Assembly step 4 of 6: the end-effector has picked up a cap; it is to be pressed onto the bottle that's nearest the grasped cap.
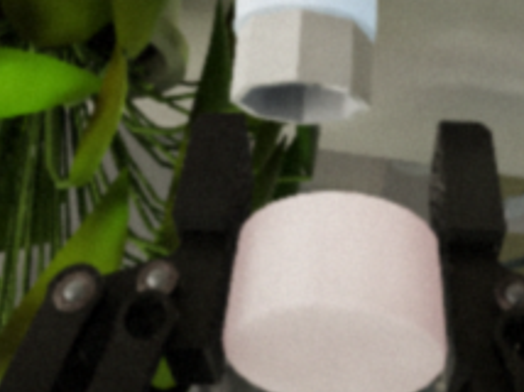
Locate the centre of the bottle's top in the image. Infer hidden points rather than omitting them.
x=300, y=104

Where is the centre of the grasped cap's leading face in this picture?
x=337, y=252

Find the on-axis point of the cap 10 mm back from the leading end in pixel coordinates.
x=335, y=317

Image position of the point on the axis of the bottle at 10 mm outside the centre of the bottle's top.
x=296, y=160

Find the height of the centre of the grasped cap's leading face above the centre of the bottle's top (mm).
25.6

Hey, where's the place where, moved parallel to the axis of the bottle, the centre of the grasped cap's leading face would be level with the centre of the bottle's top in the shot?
x=344, y=89

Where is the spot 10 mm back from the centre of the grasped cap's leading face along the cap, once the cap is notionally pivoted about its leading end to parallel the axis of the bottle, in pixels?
x=335, y=325

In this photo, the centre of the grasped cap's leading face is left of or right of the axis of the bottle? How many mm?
7.3 mm right

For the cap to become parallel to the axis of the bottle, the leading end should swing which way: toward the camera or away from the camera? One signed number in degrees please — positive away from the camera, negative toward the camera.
-23.9

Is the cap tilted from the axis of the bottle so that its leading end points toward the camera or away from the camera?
away

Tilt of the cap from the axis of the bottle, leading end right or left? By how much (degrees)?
0.7° right

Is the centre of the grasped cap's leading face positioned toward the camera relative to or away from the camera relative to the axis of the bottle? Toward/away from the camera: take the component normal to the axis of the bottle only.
toward

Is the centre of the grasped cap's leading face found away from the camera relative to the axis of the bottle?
no
